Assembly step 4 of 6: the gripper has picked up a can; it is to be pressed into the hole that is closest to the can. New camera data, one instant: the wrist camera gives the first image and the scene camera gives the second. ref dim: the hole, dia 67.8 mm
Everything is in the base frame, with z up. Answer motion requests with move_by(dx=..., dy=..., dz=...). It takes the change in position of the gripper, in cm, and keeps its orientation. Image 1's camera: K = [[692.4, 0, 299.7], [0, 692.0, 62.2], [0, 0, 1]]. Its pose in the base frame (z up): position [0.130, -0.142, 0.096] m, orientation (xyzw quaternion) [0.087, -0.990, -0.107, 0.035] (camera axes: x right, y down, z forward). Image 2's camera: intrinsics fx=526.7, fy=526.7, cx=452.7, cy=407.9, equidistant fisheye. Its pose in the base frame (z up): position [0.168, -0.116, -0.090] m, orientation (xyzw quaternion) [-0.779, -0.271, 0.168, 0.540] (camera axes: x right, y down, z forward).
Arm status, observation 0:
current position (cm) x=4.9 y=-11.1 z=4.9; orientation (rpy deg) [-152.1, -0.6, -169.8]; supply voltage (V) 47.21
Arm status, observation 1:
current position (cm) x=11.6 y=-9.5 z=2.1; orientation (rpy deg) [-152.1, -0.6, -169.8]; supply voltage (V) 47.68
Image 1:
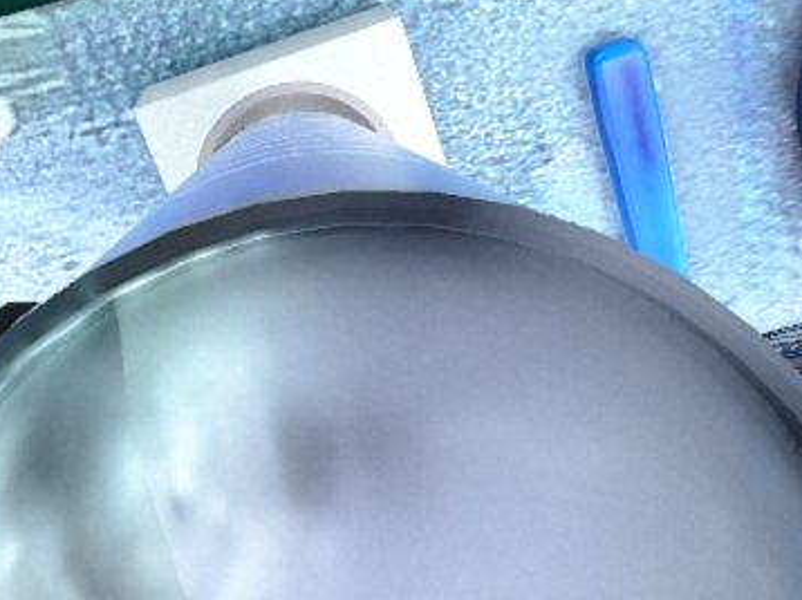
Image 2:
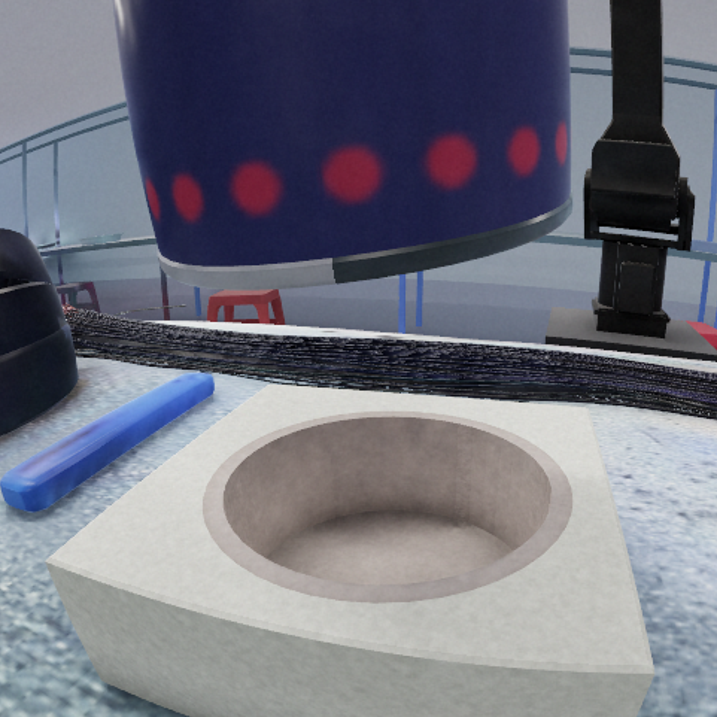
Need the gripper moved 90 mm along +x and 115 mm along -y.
move_by(dx=9.0, dy=-11.5, dz=0.0)

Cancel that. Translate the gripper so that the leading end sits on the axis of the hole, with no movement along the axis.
move_by(dx=-0.3, dy=0.8, dz=0.0)

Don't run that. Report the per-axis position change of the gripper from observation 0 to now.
x=6.7 y=1.6 z=-2.8

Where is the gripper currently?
x=11.6 y=-9.5 z=2.1
